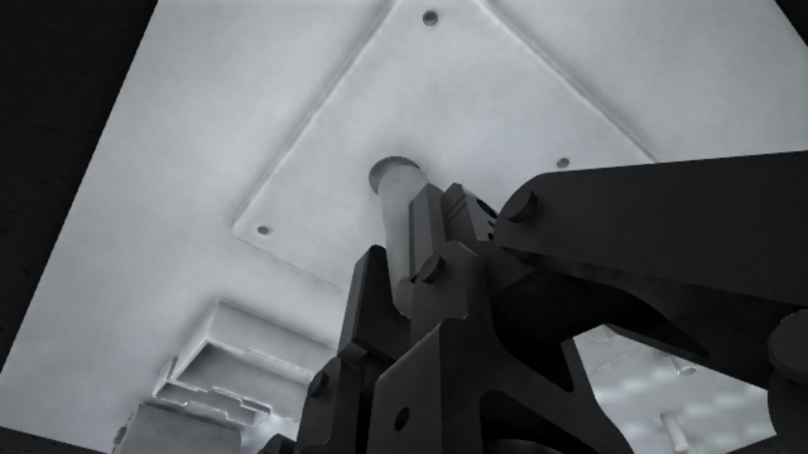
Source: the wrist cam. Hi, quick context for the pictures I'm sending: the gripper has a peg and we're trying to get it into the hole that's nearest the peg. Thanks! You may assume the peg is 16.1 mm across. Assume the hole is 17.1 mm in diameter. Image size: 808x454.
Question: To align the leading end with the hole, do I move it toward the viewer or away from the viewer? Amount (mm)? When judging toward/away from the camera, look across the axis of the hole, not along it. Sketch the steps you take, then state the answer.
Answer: Leading end at [404, 188], hole at [395, 179]
Gap along the axis ≈ 7.8 mm
Pushed straight in, it lands at [404, 173]
Its miss has a component of 5.7 px toward the viewer
Scale that way ≈ 2.57 px/mm
Offset = 5.7 / 2.57 = 2.2 mm
Answer: 2.2 mm away
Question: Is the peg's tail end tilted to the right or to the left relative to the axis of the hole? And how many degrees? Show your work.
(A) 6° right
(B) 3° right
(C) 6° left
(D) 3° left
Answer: Leading end at [404, 188]
10 mm back along its center line: [408, 205]
If it were straight, that would be at [404, 209]
The difference has a component of 3.5 px to the right
At about 3.45 px/mm, that's 3.5 / 3.45 = 1.0 mm
Its tail end leans asin(1.0 / 10) = 6° that way, so its leading end points to the left
Answer: A
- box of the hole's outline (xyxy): [369, 156, 422, 200]
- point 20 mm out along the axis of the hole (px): [395, 219]
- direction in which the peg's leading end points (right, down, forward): [-0.11, -0.55, 0.83]
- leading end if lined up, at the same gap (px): [395, 194]
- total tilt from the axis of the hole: 10°
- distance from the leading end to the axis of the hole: 3.4 mm
